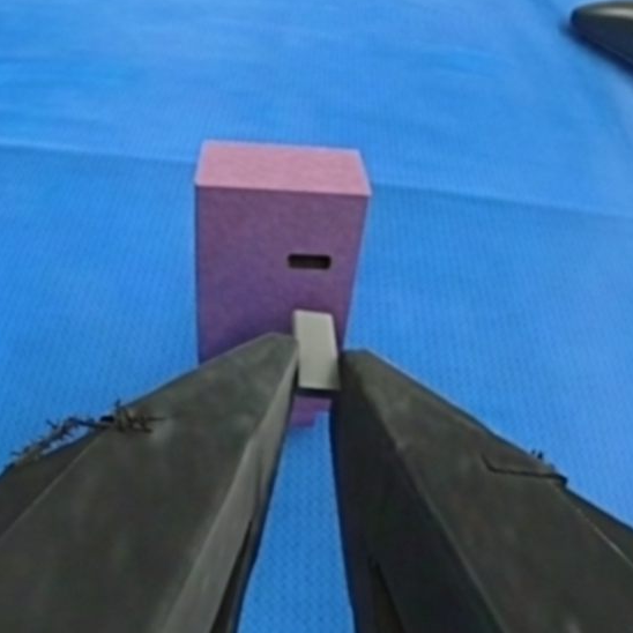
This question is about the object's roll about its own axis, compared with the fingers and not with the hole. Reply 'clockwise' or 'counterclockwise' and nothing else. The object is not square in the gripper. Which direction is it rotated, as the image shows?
clockwise
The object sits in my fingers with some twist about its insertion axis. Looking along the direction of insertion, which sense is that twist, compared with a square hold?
Clockwise
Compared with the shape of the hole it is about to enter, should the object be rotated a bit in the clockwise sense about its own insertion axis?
No
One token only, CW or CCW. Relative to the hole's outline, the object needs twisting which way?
CCW
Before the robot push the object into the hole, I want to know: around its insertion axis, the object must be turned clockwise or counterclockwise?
Counterclockwise
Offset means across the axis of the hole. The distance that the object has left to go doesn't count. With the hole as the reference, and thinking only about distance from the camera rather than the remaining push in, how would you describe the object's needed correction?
Closer to the camera
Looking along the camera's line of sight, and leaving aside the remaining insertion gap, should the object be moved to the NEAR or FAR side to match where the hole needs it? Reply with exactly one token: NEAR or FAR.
NEAR
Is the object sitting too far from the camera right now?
Yes
